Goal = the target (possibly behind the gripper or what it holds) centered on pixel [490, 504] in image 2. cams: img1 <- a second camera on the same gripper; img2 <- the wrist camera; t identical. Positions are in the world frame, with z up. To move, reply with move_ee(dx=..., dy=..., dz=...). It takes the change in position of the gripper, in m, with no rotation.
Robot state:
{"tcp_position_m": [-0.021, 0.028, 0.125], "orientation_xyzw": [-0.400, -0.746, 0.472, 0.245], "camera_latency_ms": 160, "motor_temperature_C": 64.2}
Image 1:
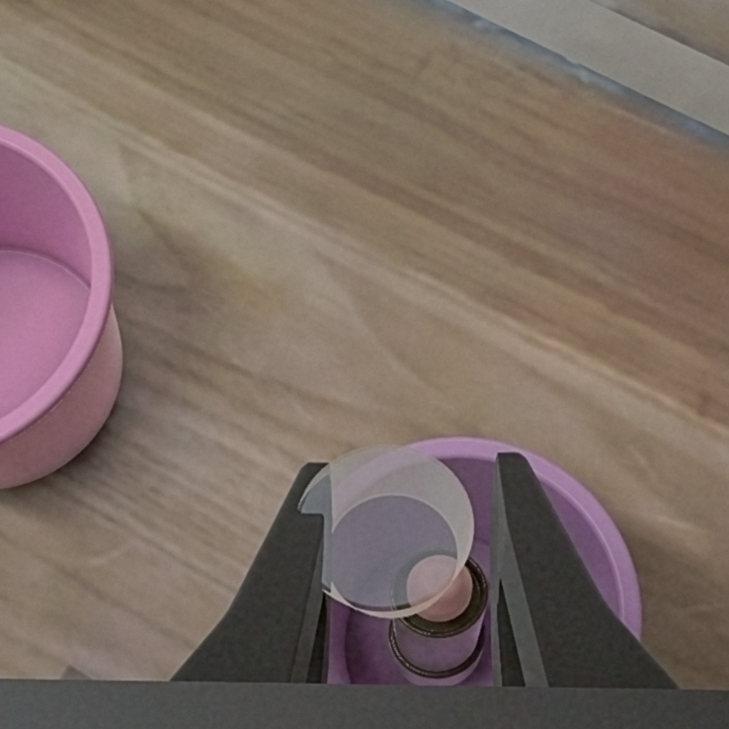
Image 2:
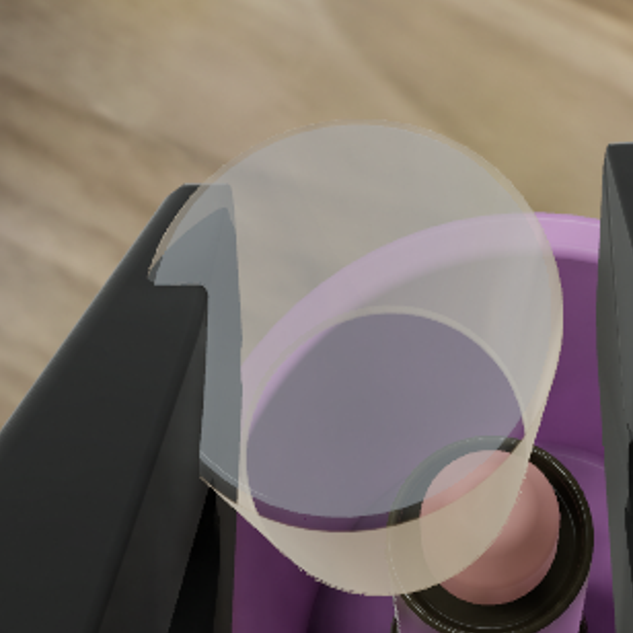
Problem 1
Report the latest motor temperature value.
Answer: 64.2 C
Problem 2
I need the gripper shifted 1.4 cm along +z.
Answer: move_ee(dx=0.000, dy=0.000, dz=0.014)
